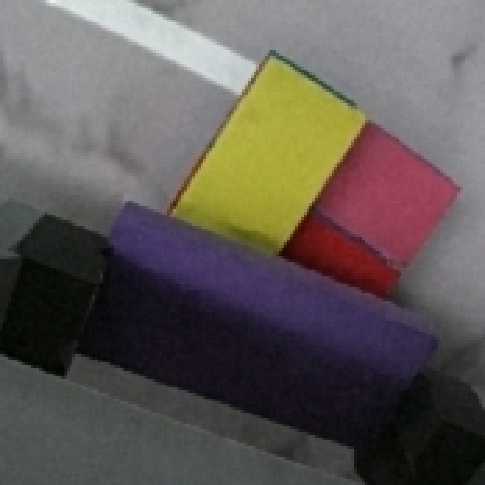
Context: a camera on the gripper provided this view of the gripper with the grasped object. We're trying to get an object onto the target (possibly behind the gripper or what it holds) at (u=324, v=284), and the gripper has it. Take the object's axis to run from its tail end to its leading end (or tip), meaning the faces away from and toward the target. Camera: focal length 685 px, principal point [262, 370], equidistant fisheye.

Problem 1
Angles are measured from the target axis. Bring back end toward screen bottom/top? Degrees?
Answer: Toward screen top, 8°

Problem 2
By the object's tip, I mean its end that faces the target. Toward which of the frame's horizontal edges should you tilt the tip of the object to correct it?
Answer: Toward the bottom edge

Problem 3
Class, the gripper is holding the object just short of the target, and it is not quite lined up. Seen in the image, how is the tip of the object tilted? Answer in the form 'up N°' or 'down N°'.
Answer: up 8°

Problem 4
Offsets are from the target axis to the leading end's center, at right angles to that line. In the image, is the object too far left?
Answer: Yes

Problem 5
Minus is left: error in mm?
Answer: -14.0 mm

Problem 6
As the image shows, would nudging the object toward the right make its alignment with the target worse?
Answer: No

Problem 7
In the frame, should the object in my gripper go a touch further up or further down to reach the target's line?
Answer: down

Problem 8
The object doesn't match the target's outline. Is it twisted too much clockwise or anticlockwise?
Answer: anticlockwise

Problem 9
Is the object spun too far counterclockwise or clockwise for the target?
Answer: Counterclockwise
